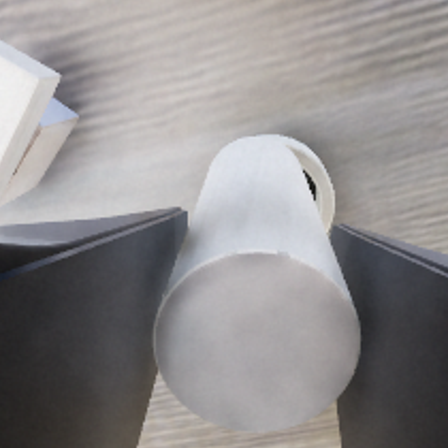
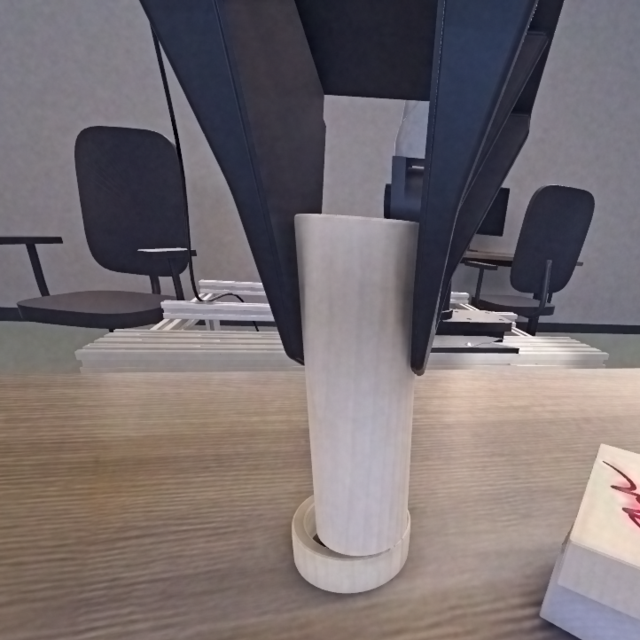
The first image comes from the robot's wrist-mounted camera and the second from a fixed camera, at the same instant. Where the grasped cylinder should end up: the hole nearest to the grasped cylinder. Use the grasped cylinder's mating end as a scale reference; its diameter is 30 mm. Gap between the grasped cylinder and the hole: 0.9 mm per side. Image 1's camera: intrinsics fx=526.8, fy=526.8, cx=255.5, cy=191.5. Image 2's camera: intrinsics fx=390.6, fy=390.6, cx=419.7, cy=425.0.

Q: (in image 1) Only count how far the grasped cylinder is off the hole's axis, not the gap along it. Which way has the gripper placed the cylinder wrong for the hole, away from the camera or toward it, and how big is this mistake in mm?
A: Toward the camera, 8.4 mm.
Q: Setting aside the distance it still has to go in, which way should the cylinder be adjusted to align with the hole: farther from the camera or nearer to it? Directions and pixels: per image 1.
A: Farther
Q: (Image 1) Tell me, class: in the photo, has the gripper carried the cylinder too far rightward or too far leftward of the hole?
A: It has carried it too far leftward.
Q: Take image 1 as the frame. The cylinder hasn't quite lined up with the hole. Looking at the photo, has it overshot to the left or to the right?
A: It has overshot to the left.
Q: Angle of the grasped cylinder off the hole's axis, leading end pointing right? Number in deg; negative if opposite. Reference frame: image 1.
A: -1
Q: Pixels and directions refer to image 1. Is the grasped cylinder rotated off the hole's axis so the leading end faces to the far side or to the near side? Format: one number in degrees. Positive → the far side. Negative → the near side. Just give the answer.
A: -1
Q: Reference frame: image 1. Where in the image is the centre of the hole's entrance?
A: [269, 206]
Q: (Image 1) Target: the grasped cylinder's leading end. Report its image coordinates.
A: [255, 184]
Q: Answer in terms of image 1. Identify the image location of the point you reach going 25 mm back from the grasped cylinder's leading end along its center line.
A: [255, 208]
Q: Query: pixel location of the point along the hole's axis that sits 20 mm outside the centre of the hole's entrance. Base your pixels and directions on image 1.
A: [269, 227]
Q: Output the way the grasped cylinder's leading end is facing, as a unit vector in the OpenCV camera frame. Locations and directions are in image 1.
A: [0.00, -0.27, 0.96]
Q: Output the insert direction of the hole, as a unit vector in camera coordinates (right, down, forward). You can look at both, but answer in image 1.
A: [0.02, -0.26, 0.96]
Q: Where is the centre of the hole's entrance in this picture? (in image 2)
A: [352, 516]
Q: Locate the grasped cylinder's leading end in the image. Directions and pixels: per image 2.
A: [362, 523]
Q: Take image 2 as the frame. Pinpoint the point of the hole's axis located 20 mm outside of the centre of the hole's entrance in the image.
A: [353, 469]
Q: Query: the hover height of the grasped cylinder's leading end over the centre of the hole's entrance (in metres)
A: 0.0043
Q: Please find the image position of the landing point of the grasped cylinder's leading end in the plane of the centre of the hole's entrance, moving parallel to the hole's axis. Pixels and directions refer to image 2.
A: [362, 533]
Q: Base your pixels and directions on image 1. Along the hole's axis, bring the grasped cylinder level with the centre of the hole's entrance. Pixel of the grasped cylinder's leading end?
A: [256, 180]
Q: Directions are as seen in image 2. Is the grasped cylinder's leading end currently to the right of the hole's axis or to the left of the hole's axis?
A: right
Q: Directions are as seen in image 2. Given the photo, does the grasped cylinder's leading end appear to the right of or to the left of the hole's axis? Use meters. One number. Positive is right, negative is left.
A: 0.0033
